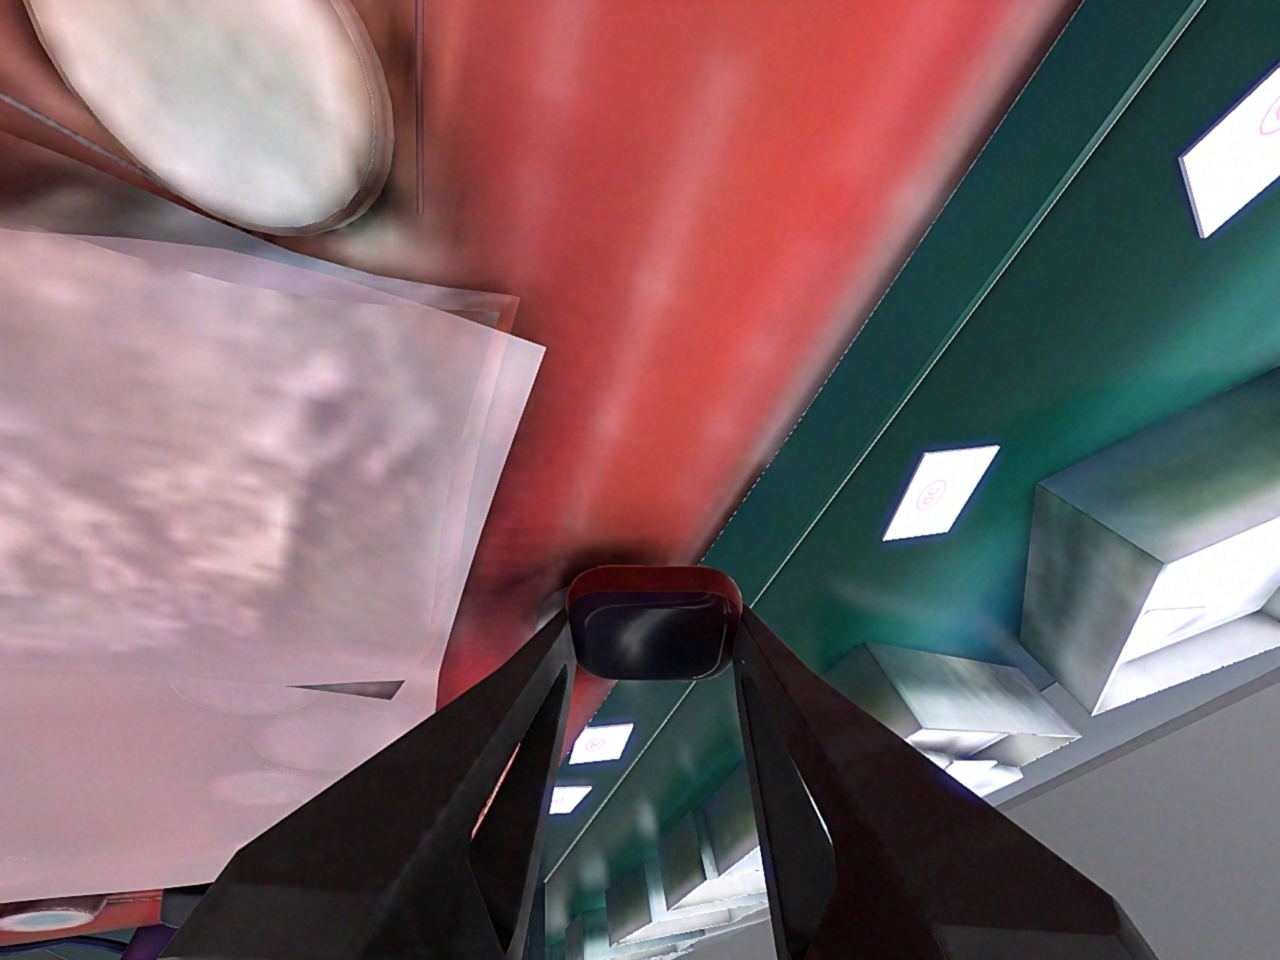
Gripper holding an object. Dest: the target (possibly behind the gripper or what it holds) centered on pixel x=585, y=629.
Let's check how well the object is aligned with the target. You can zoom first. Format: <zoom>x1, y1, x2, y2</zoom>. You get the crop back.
<zoom>440, 380, 840, 780</zoom>
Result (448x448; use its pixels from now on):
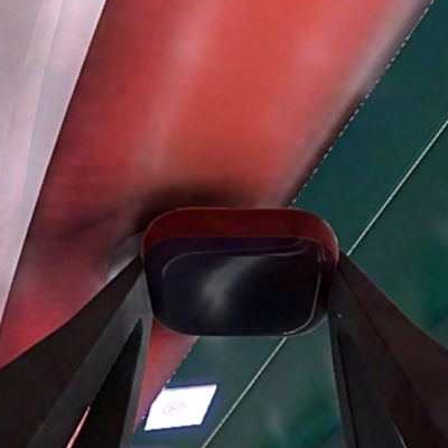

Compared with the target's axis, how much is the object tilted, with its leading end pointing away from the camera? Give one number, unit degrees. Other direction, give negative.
2

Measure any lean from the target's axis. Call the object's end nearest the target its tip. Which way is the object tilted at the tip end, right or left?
Right

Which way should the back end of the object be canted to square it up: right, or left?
It should be canted right.

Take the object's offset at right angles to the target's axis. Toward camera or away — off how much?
15 mm toward the camera.

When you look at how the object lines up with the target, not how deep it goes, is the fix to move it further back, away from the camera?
Yes

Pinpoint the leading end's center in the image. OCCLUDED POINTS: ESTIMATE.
x=239, y=254

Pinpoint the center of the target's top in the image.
x=162, y=279

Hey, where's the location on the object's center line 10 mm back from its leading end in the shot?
x=239, y=290

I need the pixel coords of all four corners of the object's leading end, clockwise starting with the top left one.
x=150, y=202, x=328, y=203, x=313, y=297, x=165, y=295

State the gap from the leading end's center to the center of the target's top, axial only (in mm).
7 mm

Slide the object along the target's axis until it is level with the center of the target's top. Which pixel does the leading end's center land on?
x=233, y=230

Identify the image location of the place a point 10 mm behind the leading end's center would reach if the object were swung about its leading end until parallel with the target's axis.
x=247, y=290
